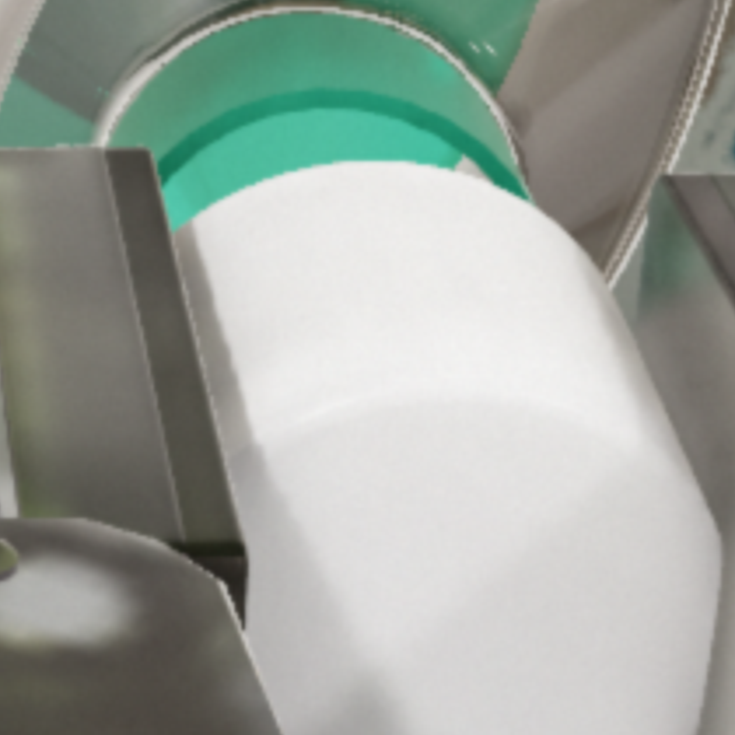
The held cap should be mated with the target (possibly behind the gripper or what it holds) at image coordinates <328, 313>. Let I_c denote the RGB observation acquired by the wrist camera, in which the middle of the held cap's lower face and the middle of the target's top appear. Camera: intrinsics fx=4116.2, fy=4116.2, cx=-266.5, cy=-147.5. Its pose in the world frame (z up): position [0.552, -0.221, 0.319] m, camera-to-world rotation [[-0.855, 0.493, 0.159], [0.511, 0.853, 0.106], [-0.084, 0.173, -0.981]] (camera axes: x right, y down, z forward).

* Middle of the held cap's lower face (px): (354, 410)
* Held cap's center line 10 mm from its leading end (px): (396, 537)
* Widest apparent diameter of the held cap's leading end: 563 px
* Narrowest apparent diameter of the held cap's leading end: 483 px
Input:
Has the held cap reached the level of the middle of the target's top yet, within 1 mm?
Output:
No
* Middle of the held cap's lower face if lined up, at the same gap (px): (341, 375)
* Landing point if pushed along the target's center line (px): (341, 346)
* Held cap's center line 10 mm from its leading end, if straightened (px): (371, 487)
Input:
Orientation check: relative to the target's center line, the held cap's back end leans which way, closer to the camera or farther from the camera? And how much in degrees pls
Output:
13° farther
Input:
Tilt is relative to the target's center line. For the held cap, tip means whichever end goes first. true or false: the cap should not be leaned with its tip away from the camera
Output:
false
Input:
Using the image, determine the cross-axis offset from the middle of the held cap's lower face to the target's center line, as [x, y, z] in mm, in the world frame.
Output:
[-0.3, -1.6, 0.0]
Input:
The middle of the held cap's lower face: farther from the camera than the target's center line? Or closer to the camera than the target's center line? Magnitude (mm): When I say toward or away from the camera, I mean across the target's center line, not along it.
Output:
1.6 mm farther
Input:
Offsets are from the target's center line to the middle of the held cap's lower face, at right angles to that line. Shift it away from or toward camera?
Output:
Toward
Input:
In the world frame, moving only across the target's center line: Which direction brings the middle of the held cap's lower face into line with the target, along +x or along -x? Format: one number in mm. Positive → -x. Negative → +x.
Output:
0.3
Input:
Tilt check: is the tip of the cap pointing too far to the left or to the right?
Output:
left
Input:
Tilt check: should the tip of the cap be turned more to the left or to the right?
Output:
right
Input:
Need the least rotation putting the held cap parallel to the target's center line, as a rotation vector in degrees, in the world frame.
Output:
[14, -1, 0]
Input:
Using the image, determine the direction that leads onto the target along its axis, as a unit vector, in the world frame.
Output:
[0.00, 0.00, -1.00]
